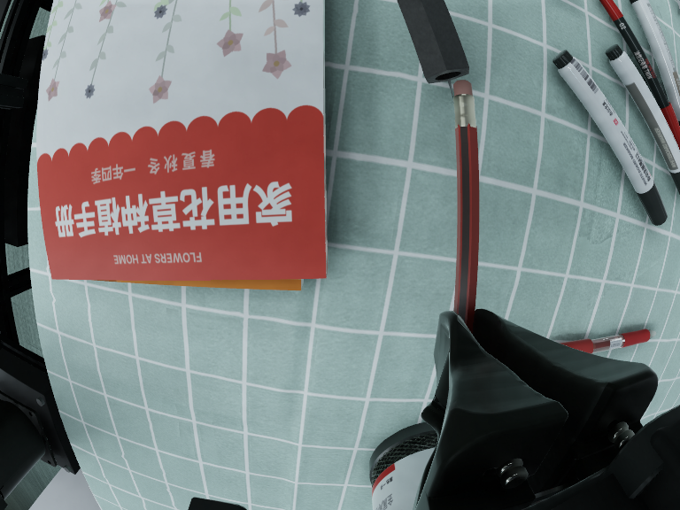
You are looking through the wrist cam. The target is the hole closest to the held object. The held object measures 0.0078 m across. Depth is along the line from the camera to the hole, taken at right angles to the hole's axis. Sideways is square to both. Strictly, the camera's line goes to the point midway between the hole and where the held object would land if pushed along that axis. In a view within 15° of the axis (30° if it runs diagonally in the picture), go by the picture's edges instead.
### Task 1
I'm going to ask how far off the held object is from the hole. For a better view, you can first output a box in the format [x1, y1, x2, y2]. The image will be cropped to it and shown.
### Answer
[390, 30, 520, 160]
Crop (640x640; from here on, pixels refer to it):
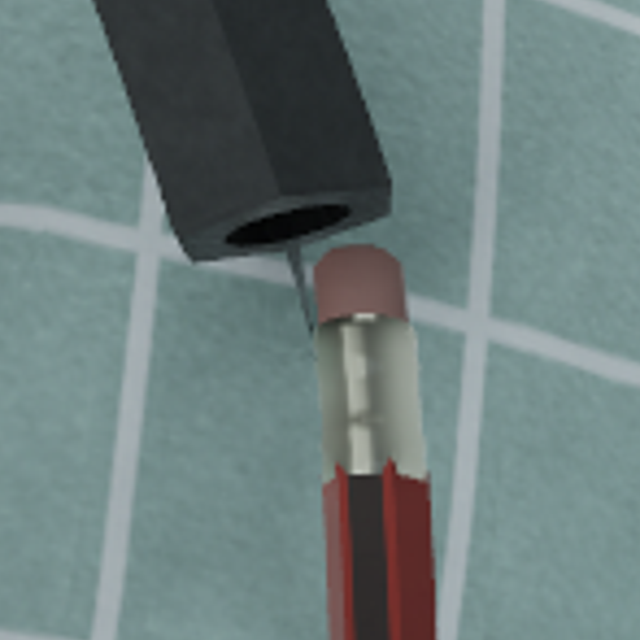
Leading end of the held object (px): (357, 258)
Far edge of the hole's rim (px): (293, 239)
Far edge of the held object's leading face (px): (359, 274)
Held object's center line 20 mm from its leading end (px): (377, 513)
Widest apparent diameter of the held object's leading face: 91 px
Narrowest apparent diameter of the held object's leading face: 34 px
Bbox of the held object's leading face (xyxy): [311, 240, 402, 274]
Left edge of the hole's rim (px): (223, 242)
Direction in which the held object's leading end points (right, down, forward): [-0.01, -0.99, -0.12]
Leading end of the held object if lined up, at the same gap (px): (302, 270)
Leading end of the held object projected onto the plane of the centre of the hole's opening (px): (342, 213)
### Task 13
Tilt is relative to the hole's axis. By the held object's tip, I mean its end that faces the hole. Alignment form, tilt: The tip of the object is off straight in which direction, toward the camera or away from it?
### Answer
The tip is off straight by 12° away from the camera.
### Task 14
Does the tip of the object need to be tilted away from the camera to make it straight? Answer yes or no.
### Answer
no
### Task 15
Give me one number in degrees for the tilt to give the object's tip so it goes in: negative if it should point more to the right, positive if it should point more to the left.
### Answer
+11°
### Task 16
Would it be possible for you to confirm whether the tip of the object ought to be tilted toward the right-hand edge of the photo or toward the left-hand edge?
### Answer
It ought to be tilted toward the left-hand edge.
